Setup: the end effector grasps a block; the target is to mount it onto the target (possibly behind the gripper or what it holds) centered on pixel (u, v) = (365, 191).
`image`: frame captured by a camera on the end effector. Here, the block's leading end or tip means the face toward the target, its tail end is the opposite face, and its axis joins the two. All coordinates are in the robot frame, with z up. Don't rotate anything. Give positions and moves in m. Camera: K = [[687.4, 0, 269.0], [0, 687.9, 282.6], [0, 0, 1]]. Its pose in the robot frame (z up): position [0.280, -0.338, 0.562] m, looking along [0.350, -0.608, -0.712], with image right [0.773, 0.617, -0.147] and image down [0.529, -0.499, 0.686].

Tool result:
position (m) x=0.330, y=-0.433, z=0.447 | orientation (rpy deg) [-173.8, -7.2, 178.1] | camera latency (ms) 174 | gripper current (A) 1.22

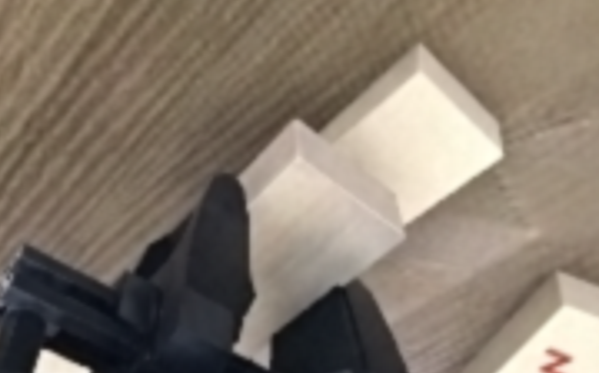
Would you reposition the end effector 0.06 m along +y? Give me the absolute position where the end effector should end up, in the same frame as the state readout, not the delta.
x=0.330, y=-0.373, z=0.447
